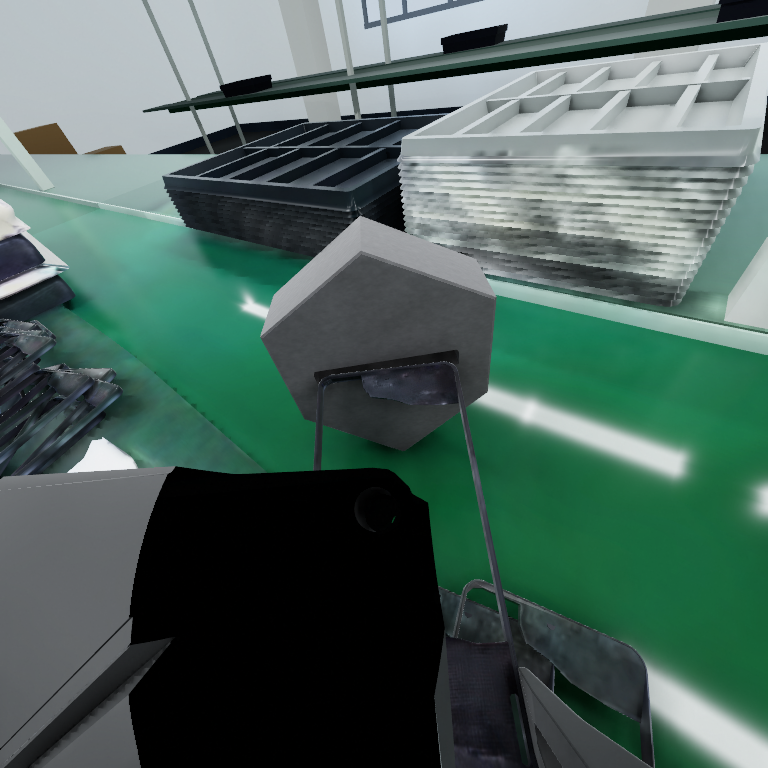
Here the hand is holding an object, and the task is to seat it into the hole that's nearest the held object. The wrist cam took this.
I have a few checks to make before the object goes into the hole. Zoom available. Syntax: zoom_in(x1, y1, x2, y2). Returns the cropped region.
zoom_in(270, 240, 540, 510)
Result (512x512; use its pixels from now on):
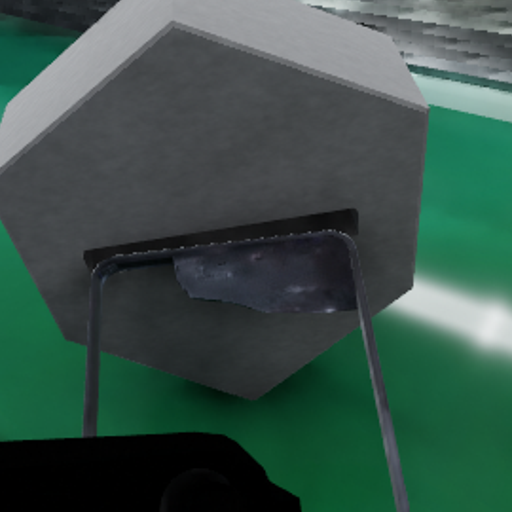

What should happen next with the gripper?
Tilt the object's tail end 13.0° toward the camera, pivoting on its leading end. Then push it straight in.
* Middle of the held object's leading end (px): (220, 247)
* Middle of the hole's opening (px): (219, 243)
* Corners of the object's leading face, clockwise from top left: (101, 255), (341, 226), (340, 238), (107, 266)
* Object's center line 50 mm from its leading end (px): (232, 408)
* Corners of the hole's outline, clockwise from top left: (80, 251), (358, 207), (358, 235), (91, 276)
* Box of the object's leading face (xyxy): [101, 226, 341, 266]
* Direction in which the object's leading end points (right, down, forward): [-0.06, -0.85, 0.52]
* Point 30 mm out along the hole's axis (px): (226, 319)
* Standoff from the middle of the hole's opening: 1.6 mm
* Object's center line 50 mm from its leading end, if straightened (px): (233, 388)
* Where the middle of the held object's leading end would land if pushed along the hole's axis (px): (220, 243)
